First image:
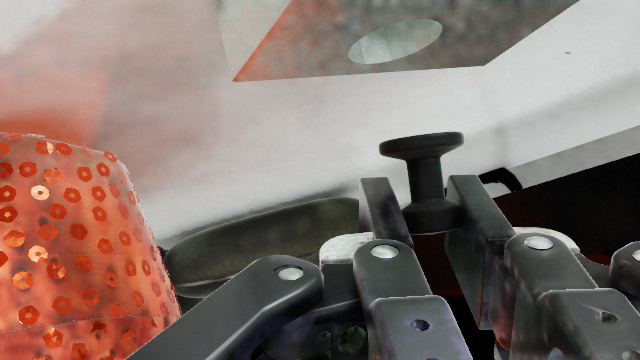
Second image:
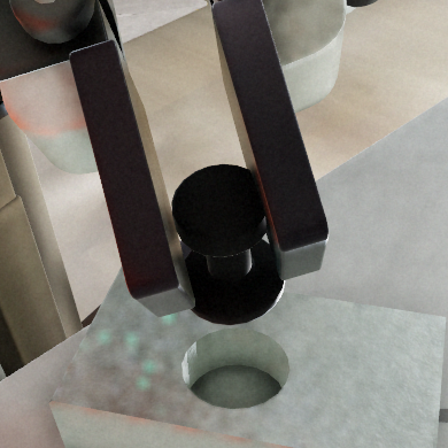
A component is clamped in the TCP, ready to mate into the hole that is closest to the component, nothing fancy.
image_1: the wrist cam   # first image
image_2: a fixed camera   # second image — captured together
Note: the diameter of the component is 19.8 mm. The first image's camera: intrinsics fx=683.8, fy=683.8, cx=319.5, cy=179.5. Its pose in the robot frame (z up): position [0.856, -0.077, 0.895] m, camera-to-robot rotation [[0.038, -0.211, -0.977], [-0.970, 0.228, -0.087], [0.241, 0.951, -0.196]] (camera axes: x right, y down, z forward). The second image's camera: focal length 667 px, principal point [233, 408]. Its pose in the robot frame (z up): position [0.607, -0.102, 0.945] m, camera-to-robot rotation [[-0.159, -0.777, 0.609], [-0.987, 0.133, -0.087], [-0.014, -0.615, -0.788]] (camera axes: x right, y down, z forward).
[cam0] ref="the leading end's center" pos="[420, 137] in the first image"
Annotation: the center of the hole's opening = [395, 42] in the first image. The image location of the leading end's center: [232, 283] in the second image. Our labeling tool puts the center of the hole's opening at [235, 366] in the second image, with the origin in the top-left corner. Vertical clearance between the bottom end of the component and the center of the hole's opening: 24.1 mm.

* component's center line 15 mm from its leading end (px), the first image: [428, 200]
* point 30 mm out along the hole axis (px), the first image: [428, 160]
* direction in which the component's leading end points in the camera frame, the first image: [-0.12, -0.99, 0.02]
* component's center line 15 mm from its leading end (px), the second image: [224, 228]
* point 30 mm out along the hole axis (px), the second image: [233, 256]
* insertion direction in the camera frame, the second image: [0.01, 0.62, 0.79]
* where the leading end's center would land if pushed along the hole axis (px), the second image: [234, 368]
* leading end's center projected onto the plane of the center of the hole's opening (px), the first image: [393, 43]
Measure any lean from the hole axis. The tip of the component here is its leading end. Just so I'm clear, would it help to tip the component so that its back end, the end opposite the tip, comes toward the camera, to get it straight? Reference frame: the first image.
Yes
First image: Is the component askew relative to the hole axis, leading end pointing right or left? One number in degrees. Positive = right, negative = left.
+9
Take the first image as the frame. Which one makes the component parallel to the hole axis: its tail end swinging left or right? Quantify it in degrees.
9° right
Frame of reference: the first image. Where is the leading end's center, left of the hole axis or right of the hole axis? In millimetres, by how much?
0.4 mm left
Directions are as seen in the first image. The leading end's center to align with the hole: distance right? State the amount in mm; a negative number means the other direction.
+0.4
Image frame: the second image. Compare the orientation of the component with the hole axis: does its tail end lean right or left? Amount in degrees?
5° left
